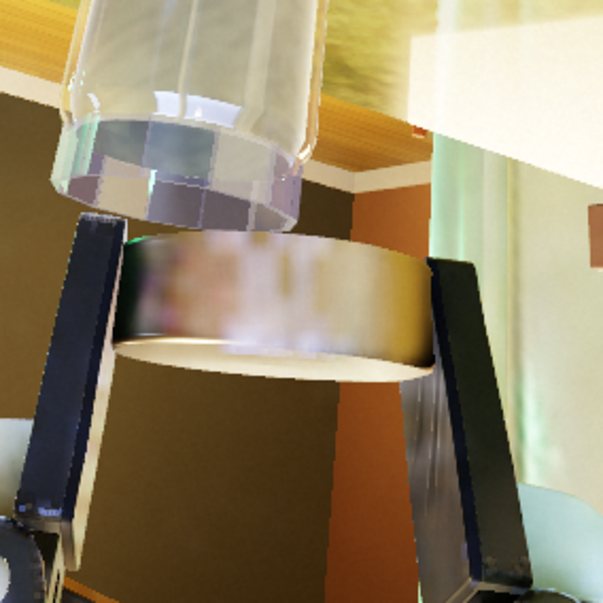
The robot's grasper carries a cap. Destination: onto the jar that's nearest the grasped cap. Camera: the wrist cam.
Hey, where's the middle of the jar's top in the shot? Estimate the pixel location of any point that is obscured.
[173, 207]
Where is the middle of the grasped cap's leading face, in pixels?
[271, 266]
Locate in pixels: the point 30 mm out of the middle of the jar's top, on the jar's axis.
[137, 424]
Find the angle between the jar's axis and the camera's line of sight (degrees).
81°
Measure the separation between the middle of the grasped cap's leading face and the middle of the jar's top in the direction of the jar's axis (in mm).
7.1 mm
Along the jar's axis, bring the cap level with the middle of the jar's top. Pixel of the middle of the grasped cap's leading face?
[276, 215]
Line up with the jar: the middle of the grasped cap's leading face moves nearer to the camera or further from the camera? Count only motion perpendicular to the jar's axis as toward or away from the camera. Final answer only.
Further
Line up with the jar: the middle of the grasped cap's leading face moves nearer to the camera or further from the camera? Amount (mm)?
Further, 7.6 mm
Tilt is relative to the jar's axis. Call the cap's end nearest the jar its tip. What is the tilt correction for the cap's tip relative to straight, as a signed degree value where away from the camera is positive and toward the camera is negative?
-4°
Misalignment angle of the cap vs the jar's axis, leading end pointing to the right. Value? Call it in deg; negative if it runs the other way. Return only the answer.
-4
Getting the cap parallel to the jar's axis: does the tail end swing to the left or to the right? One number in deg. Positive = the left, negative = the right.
4
